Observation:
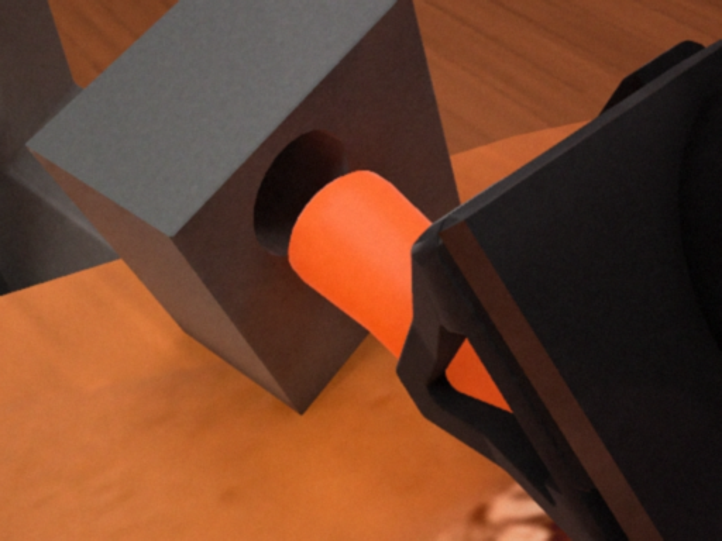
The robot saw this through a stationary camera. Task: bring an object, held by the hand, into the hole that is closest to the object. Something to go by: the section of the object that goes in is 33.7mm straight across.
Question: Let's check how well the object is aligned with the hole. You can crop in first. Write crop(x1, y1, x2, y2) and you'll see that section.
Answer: crop(180, 100, 460, 380)
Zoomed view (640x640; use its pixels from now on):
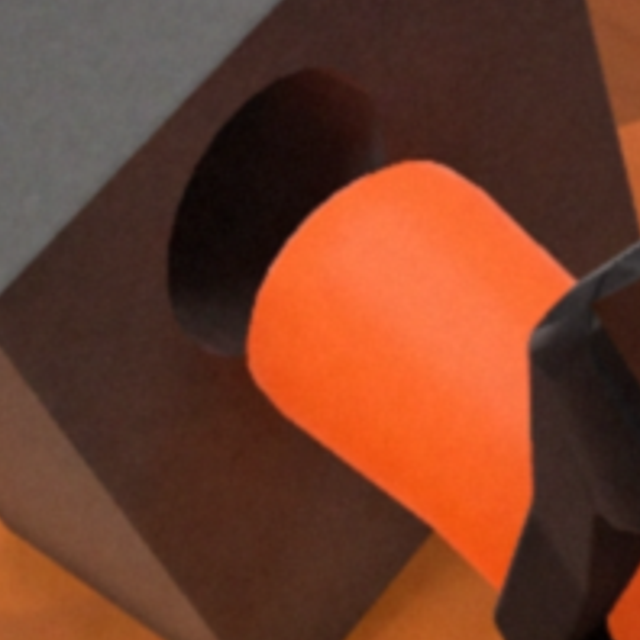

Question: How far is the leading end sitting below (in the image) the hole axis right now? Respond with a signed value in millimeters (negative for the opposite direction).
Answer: 2

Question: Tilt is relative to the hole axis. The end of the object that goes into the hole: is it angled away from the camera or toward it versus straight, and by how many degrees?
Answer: Toward the camera, 4°

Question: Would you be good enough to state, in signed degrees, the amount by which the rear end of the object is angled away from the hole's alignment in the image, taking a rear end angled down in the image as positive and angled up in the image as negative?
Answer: +11°

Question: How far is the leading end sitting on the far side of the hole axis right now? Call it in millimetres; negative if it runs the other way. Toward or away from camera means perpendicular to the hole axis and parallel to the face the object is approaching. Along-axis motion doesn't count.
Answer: 10

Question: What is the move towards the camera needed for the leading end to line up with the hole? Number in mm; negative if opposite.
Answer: 10
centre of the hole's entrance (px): (281,215)
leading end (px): (344,269)
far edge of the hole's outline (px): (357,256)
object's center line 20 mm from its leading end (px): (464,373)
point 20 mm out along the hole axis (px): (416,286)
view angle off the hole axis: 54 degrees
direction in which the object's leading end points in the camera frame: [-0.68, -0.60, 0.42]
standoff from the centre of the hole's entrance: 4 mm
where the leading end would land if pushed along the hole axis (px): (318,255)
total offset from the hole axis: 10 mm
